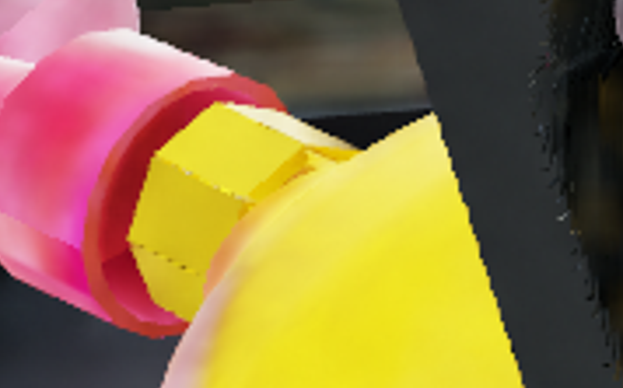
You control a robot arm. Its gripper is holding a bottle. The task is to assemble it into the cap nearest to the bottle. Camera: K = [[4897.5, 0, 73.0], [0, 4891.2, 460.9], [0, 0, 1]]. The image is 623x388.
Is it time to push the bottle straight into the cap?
Yes. It's lined up and straight, so slide it straight in.
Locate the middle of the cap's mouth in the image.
(191, 206)
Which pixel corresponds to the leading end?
(215, 207)
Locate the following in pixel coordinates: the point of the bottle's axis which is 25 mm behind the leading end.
(472, 332)
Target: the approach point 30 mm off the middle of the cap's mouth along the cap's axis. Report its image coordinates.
(495, 355)
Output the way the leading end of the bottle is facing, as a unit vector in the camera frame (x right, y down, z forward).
[-0.63, -0.35, 0.69]
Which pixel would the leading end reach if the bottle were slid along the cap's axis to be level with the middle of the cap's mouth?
(194, 196)
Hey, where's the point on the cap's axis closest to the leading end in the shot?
(212, 216)
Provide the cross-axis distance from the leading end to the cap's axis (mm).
1 mm
